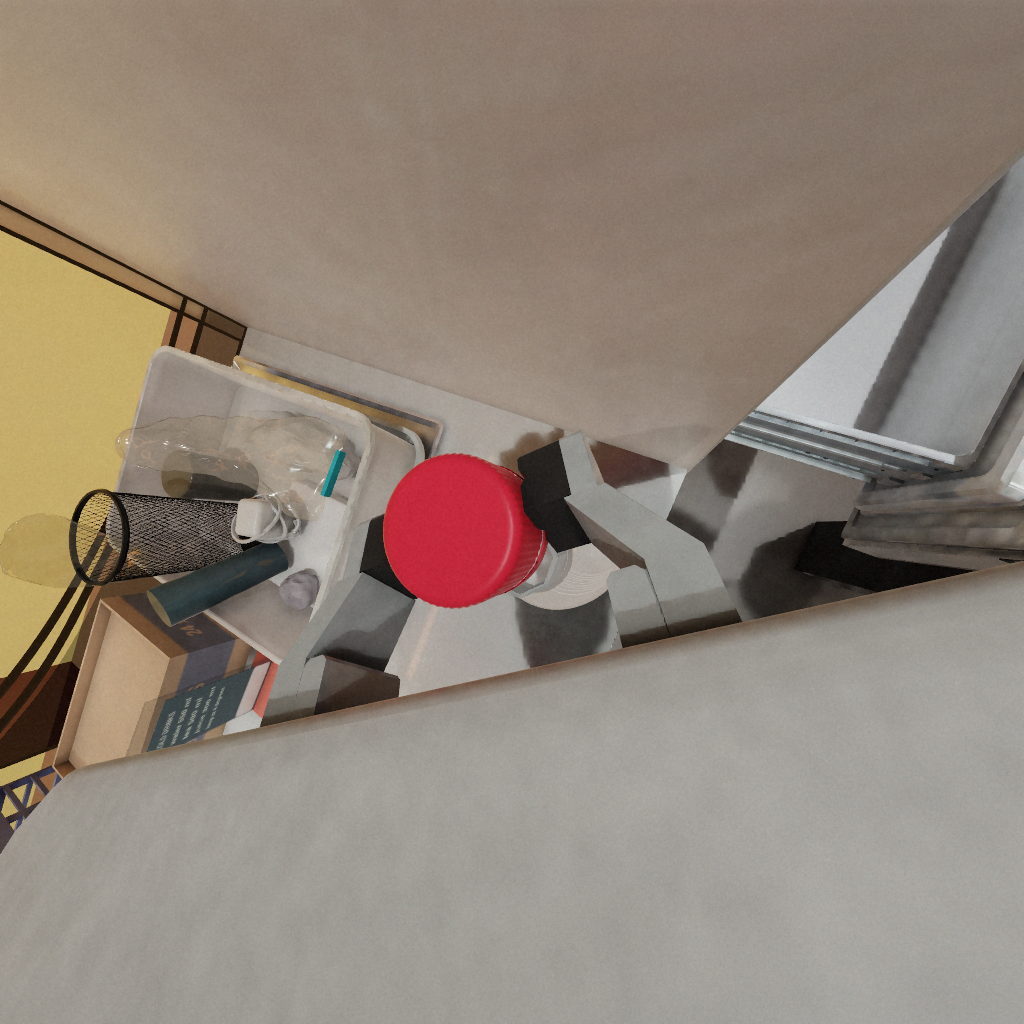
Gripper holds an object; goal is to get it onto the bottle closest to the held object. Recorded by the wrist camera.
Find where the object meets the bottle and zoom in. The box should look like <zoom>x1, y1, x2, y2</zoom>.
<zoom>350, 390, 580, 620</zoom>
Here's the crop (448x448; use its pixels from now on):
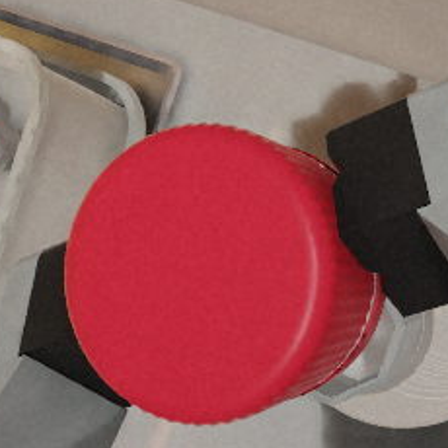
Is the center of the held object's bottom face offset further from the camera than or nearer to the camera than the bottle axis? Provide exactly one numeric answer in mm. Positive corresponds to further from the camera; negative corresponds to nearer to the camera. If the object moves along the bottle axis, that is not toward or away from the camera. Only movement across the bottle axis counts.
-3.1
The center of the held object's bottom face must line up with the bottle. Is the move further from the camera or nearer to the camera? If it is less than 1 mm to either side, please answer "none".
further
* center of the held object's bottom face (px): (267, 272)
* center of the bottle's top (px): (327, 327)
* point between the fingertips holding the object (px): (244, 198)
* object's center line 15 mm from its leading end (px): (214, 272)
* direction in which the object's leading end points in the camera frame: [0.31, 0.04, 0.95]
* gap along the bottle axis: 30.1 mm
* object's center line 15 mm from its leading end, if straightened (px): (212, 273)
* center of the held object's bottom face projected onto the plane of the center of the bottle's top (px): (335, 269)
